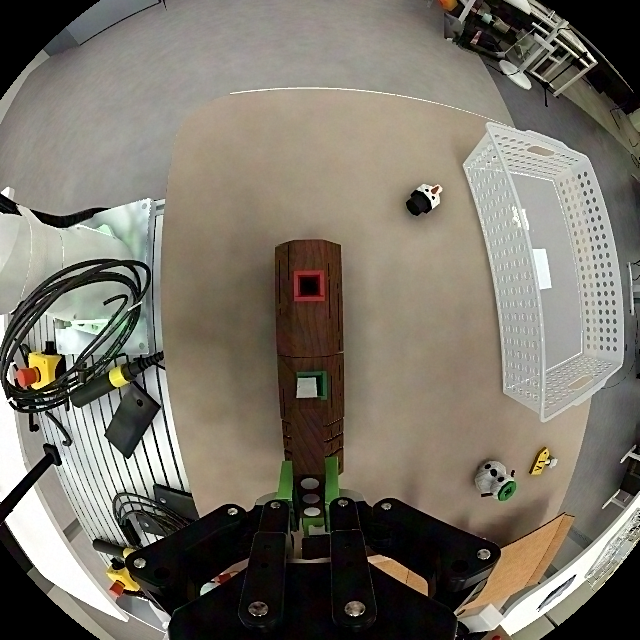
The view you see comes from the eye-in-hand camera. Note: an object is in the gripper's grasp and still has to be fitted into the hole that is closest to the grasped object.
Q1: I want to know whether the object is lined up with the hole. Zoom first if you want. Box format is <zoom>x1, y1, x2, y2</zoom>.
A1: <zoom>250, 340, 350, 440</zoom>
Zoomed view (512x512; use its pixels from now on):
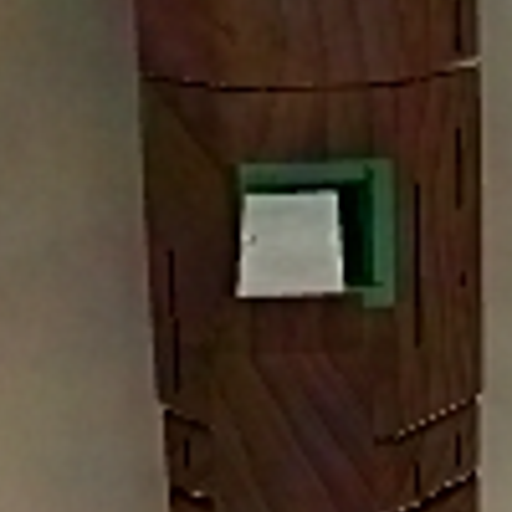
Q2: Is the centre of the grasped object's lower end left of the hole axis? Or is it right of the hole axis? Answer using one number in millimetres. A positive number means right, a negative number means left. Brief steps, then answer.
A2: Leading end at [292, 221], hole at [317, 236]
Gap along the axis ≈ 5.1 mm
Pushed straight in, it lands at [292, 212]
Its miss has a component of 24.7 px left
Scale that way ≈ 7.31 px/mm
Offset = 24.7 / 7.31 = 3.4 mm
Answer: -3.4
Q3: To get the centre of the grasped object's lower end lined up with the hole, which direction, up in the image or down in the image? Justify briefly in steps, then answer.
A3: Leading end at [292, 221], hole at [317, 236]
Gap along the axis ≈ 5.1 mm
Pushed straight in, it lands at [292, 212]
Its miss has a component of 24.7 px up in the image
Scale that way ≈ 7.01 px/mm
Offset = 24.7 / 7.01 = 3.5 mm
Answer: Down
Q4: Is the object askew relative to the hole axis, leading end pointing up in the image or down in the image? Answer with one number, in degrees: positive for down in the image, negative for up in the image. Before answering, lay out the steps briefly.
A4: Leading end at [292, 221]
50 mm back along its center line: [293, 448]
If it were straight, that would be at [302, 349]
The difference has a component of 103.1 px down in the image
At about 9.17 px/mm, that's 103.1 / 9.17 = 11.2 mm
Its tail end leans asin(11.2 / 50) = 13° that way, so its leading end points up in the image
Answer: -13
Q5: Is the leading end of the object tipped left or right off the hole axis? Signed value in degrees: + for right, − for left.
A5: 1
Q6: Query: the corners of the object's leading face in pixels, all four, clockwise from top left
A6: [253, 189], [329, 186], [332, 252], [257, 255]
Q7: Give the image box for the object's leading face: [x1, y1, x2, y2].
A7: [253, 186, 332, 255]
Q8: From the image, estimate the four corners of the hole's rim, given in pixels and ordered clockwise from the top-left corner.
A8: [263, 188], [367, 184], [369, 283], [267, 287]
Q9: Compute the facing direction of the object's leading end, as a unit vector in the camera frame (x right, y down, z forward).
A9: [-0.04, -0.24, 0.97]
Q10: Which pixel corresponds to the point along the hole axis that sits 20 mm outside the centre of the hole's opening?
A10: [322, 279]
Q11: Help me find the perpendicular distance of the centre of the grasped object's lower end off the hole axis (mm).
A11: 4.9 mm
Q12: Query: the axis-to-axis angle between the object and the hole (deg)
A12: 13°
